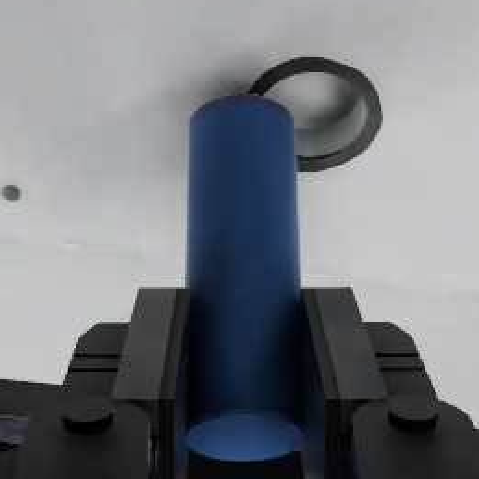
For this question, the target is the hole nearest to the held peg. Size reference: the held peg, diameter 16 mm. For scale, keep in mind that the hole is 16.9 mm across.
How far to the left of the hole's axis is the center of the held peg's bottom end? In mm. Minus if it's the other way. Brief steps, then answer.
Leading end at (241, 125), hole at (311, 117)
Gap along the axis ≈ 4.0 mm
Pushed straight in, it lands at (241, 108)
Its miss has a component of 69.5 px to the left
Scale that way ≈ 6.51 px/mm
Offset = 69.5 / 6.51 = 10.7 mm
Final answer: 10.7
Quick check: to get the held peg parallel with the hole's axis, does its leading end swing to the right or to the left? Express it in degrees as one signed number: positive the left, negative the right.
0
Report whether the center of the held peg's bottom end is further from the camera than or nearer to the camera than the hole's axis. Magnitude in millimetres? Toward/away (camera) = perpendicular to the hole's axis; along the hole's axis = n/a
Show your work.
Leading end at (241, 125), hole at (311, 117)
Gap along the axis ≈ 4.0 mm
Pushed straight in, it lands at (241, 108)
Its miss has a component of 11.6 px nearer to the camera
Scale that way ≈ 5.19 px/mm
Offset = 11.6 / 5.19 = 2.2 mm
Final answer: 2.2 mm nearer
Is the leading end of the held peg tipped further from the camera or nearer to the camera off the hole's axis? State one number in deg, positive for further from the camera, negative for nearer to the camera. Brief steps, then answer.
If it were straight, the held peg would be seen about 38° from end-on
It's seen about 53° from end-on
Its rear end leans 53 - 38 = 15° further from the camera, so its leading end points nearer to the camera
Final answer: -15
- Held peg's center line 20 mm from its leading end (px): (243, 238)
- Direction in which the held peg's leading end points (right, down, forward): [-0.02, -0.83, 0.56]
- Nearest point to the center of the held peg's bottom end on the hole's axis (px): (312, 133)
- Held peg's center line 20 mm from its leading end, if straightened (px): (242, 214)
